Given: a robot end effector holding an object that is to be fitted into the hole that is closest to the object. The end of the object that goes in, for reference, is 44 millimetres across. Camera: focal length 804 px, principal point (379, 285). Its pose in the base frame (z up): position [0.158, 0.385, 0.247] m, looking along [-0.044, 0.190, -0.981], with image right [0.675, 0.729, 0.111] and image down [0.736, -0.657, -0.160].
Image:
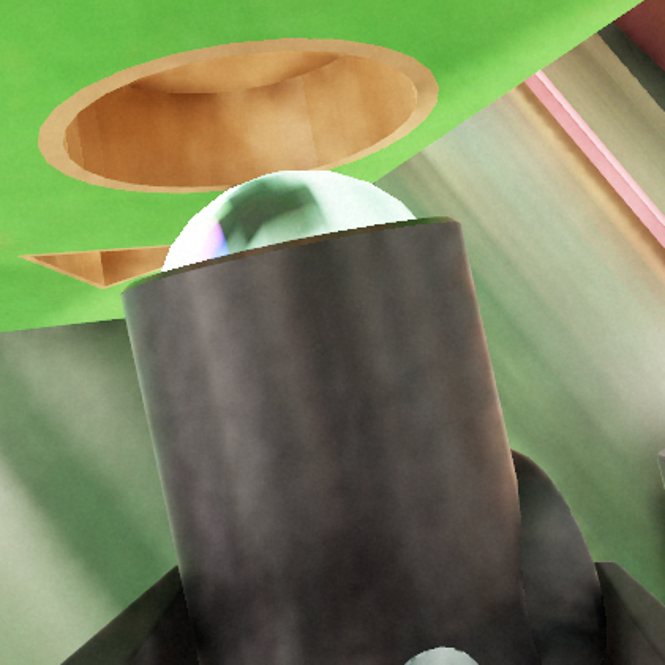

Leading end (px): (276, 176)
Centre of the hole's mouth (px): (247, 131)
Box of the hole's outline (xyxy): [63, 51, 416, 187]
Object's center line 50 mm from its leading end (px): (357, 553)
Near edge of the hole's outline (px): (231, 55)
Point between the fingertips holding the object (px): (393, 599)
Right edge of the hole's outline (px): (416, 105)
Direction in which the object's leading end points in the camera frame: [-0.21, -0.98, 0.01]
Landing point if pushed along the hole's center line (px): (267, 127)
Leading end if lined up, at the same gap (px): (256, 180)
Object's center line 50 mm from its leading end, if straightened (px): (347, 568)

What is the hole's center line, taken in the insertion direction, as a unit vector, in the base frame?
[-0.85, 0.53, 0.00]

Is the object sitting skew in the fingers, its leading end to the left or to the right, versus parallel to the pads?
Left

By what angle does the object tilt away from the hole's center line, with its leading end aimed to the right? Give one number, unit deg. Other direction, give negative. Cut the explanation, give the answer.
-2

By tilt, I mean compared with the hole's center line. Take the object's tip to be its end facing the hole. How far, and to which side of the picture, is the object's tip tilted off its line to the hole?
2° to the left

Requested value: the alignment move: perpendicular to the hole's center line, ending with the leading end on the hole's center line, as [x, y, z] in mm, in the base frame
[-1.4, -2.2, -0.3]

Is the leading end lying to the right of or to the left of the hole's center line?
Right

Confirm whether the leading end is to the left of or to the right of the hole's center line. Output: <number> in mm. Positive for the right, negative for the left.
2.6

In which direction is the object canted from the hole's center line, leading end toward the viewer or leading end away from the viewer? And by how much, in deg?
Toward, 7°
